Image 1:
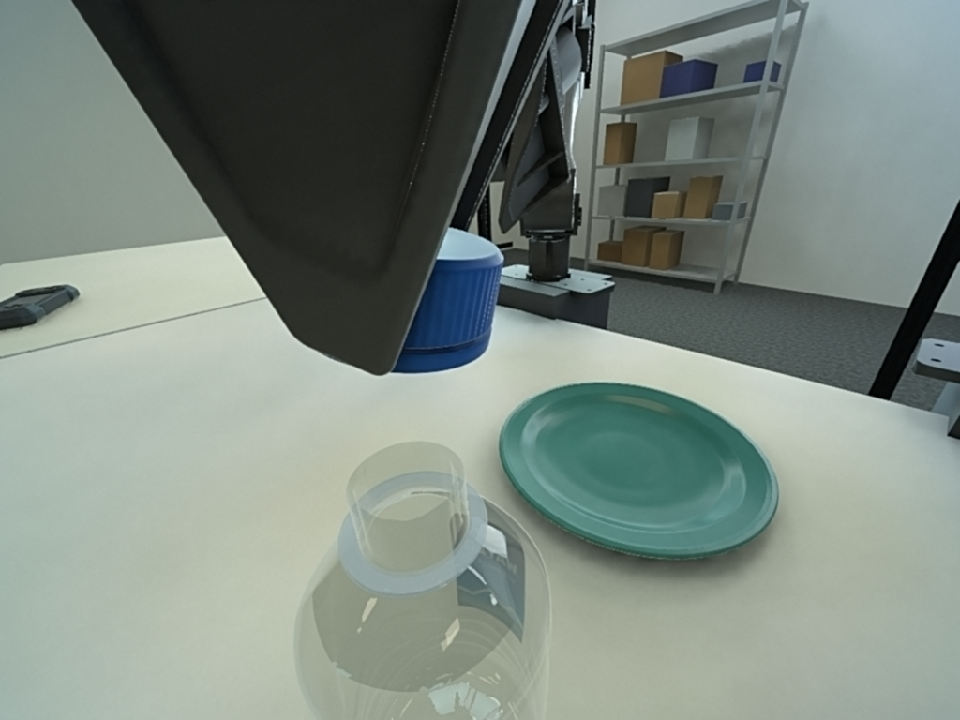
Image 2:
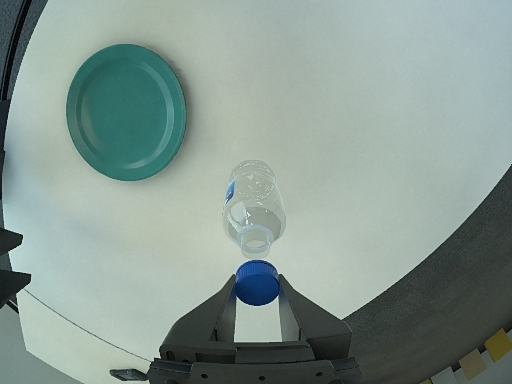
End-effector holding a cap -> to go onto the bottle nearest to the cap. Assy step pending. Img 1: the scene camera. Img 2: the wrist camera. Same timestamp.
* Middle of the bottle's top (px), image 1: (406, 477)
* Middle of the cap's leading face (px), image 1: (399, 327)
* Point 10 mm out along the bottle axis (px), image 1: (399, 438)
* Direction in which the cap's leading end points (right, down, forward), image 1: [-0.17, 0.88, 0.45]
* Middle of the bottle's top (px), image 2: (255, 249)
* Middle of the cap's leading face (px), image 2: (256, 277)
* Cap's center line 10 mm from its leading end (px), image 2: (257, 285)
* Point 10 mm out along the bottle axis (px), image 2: (256, 258)
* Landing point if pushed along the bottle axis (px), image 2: (255, 246)
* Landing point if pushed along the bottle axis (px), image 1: (422, 477)
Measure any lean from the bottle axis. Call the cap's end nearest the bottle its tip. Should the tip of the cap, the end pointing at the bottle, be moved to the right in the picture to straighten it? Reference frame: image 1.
Yes
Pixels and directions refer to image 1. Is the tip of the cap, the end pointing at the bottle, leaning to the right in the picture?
No
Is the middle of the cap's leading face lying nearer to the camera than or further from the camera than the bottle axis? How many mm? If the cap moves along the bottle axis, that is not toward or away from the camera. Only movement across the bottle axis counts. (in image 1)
1.0 mm nearer
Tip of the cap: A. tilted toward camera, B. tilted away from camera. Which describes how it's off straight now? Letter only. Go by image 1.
B
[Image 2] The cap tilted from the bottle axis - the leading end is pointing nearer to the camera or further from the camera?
Further
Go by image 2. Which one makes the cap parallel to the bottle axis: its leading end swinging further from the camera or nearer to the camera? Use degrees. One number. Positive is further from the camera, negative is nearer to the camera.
-12.4
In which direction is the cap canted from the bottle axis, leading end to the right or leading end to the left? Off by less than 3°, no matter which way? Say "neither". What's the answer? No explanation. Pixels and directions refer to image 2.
neither
